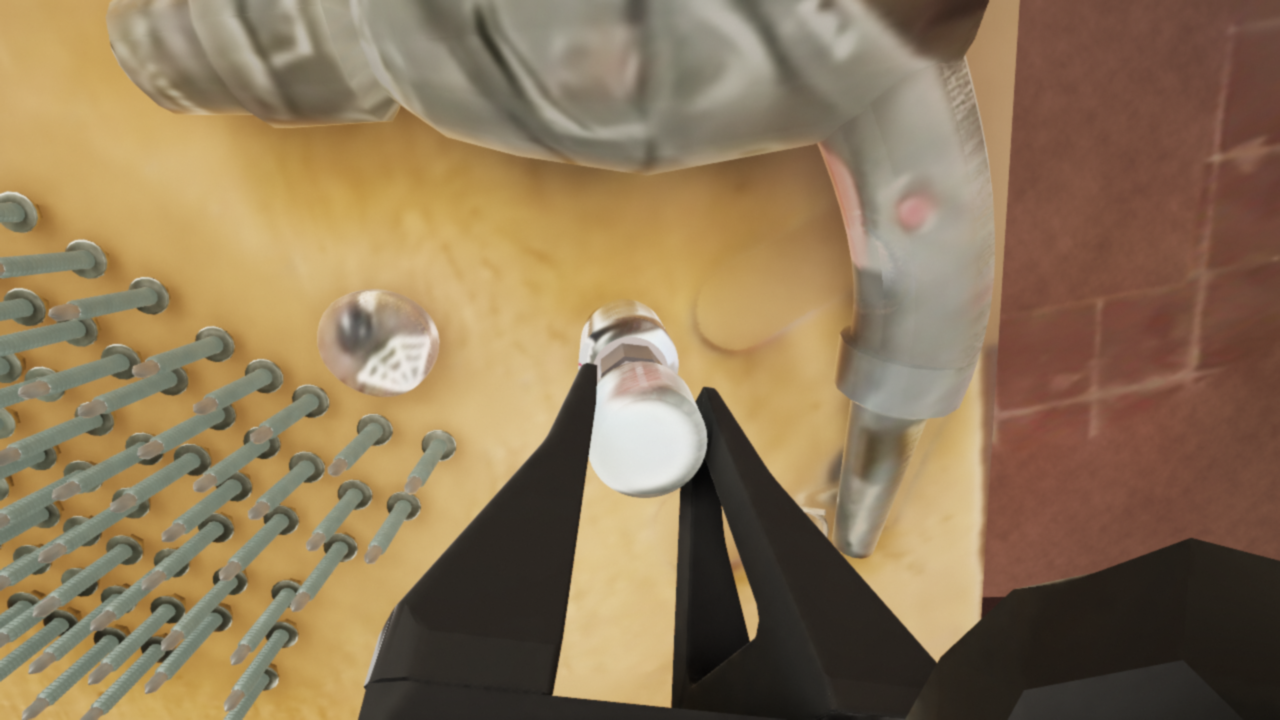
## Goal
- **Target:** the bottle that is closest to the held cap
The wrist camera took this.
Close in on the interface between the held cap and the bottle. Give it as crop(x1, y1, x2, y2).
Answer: crop(540, 320, 720, 500)
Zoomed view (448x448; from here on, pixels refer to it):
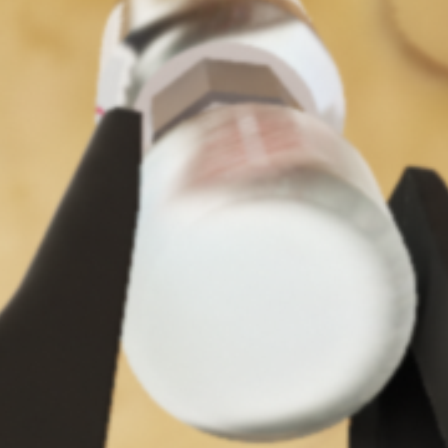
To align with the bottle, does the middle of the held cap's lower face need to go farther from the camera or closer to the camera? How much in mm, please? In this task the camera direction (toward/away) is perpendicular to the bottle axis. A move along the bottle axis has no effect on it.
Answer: farther, 2.8 mm
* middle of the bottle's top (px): [234, 176]
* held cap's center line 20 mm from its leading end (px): [269, 315]
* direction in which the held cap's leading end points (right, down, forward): [-0.08, -0.26, 0.96]
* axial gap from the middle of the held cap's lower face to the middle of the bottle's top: 26.2 mm
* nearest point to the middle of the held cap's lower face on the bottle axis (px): [251, 259]
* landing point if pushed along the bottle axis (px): [232, 154]
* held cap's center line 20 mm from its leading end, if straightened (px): [268, 316]
